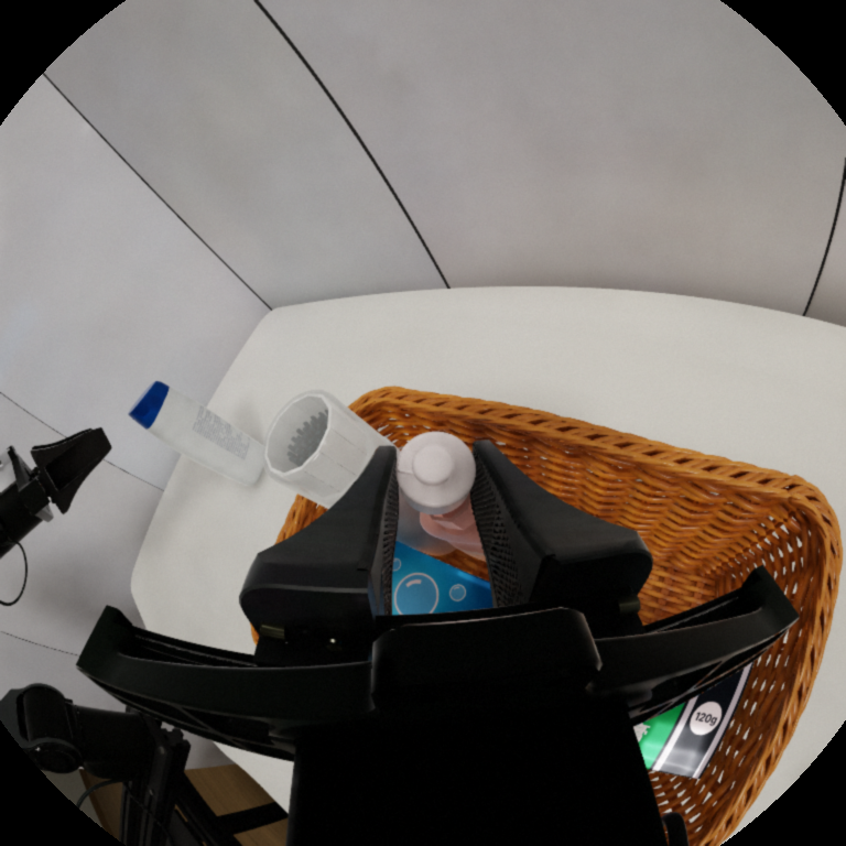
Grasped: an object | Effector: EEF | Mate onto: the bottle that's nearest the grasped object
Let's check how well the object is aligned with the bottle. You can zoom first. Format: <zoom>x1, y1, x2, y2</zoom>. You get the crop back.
<zoom>370, 430, 510, 570</zoom>
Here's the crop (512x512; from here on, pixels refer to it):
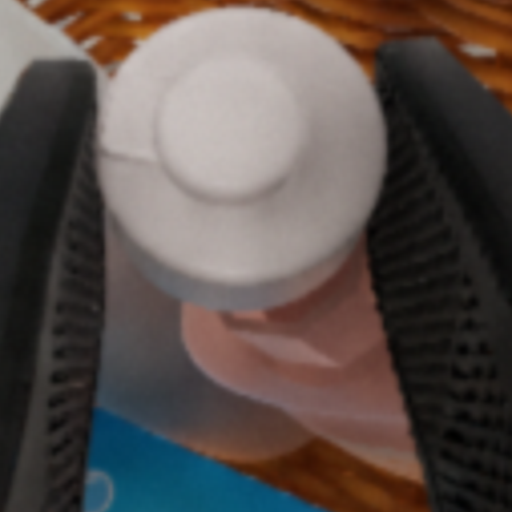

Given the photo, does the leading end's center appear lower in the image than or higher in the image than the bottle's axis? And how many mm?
2.6 mm higher

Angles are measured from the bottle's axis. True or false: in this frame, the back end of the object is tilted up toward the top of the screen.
False

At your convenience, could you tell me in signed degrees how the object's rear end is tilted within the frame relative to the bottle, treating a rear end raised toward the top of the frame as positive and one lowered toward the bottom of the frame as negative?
-7°

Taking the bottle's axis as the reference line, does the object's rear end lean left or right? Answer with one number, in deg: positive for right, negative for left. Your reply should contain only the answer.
25

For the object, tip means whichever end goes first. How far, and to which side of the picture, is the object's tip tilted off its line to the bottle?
25° to the left

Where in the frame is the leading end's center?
[237, 184]

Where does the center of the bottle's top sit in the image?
[281, 246]

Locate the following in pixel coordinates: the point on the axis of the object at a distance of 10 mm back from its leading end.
[239, 153]

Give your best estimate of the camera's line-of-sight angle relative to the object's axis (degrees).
16

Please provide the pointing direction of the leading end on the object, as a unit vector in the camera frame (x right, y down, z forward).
[0.01, 0.42, 0.91]

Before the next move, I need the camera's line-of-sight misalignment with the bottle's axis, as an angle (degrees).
29

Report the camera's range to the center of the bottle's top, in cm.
13.4 cm

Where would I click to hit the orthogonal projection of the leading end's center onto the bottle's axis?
[234, 209]

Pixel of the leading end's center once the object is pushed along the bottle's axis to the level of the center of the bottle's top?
[283, 222]

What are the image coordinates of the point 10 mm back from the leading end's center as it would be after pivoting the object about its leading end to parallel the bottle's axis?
[190, 145]

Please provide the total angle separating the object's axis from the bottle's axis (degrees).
27
